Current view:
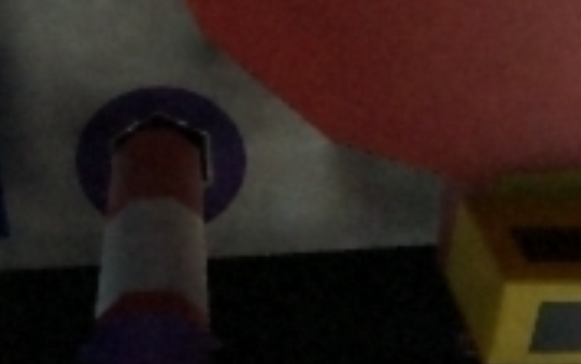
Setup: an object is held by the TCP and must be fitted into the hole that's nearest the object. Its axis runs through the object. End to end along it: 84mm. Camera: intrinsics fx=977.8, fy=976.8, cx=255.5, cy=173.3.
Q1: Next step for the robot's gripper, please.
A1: Shift the object 0.58 cm away from the viewer. Then push it straight in.
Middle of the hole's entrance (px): (161, 164)
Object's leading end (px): (158, 145)
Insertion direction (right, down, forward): [-0.08, -0.50, 0.86]
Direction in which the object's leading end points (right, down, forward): [-0.07, -0.50, 0.86]
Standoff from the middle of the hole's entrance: 0.29 cm
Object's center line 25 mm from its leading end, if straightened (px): (158, 215)
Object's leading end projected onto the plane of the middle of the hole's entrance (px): (158, 137)
